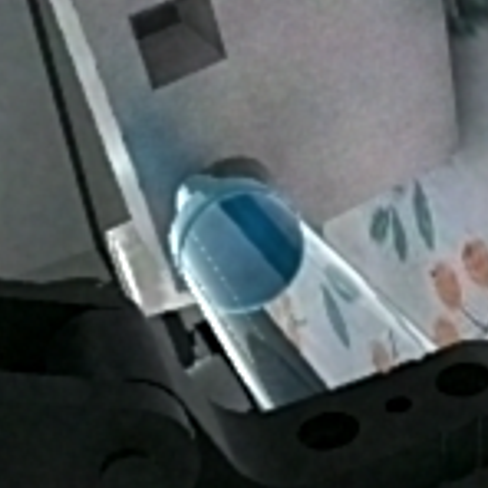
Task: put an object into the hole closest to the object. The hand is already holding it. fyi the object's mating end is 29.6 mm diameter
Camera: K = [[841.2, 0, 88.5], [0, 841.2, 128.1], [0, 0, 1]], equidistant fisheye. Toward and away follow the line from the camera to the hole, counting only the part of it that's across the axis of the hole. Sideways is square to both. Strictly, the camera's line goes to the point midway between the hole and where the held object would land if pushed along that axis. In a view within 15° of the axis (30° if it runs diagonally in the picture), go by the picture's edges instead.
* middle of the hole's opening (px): (228, 205)
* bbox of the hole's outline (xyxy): [178, 156, 276, 251]
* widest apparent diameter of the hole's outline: 107 px
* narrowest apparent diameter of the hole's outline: 83 px
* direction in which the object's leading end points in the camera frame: [-0.12, -0.22, 0.97]
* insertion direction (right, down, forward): [-0.27, -0.40, 0.87]
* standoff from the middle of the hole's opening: 1.8 mm
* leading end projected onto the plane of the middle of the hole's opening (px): (195, 192)
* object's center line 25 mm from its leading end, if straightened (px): (234, 240)
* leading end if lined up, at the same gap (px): (231, 208)
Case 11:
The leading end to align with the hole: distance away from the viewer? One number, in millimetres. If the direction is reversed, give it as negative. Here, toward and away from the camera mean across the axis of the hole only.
11.5
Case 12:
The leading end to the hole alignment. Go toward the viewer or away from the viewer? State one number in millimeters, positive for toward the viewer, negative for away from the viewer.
-11.5
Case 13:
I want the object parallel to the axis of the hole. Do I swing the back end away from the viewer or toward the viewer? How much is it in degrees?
15° away
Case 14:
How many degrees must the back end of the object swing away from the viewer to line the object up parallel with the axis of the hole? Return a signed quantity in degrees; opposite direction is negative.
15
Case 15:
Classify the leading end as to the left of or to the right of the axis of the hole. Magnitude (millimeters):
5.1 mm left
